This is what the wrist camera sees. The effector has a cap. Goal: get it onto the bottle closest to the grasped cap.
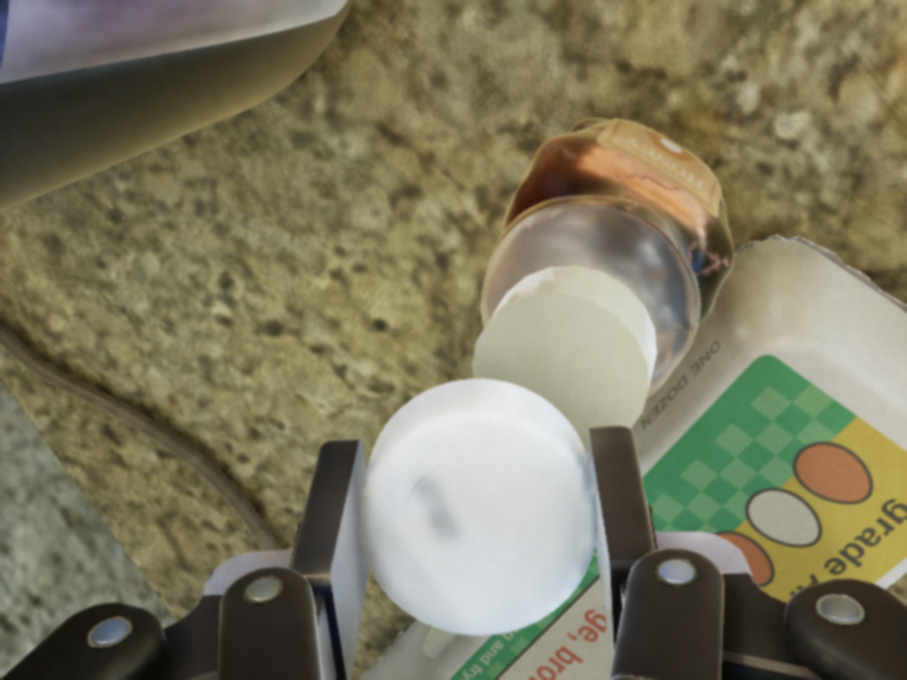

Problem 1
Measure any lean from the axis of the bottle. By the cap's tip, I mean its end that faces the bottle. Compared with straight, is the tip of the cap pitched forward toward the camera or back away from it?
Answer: The tip is pitched back away from the camera.
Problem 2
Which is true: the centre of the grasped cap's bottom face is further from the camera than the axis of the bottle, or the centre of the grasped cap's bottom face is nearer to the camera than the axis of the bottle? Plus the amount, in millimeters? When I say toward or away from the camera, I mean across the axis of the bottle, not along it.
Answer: 14.6 mm further
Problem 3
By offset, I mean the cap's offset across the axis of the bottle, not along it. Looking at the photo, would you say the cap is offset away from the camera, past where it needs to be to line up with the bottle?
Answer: Yes
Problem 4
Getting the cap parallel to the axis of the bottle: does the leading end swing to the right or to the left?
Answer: right
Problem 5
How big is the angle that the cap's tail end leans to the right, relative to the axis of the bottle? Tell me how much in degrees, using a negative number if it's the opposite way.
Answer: 8.9
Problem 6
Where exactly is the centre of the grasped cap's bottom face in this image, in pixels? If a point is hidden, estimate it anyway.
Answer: (478, 487)
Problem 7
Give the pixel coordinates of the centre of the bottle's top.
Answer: (558, 376)
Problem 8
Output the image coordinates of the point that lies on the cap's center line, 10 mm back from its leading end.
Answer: (478, 507)
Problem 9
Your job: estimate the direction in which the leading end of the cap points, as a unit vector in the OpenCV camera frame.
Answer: [0.04, -0.20, 0.98]
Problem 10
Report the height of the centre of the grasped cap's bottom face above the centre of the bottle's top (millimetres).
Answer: 24.6
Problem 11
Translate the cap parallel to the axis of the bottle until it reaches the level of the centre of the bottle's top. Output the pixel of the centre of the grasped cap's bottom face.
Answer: (509, 423)
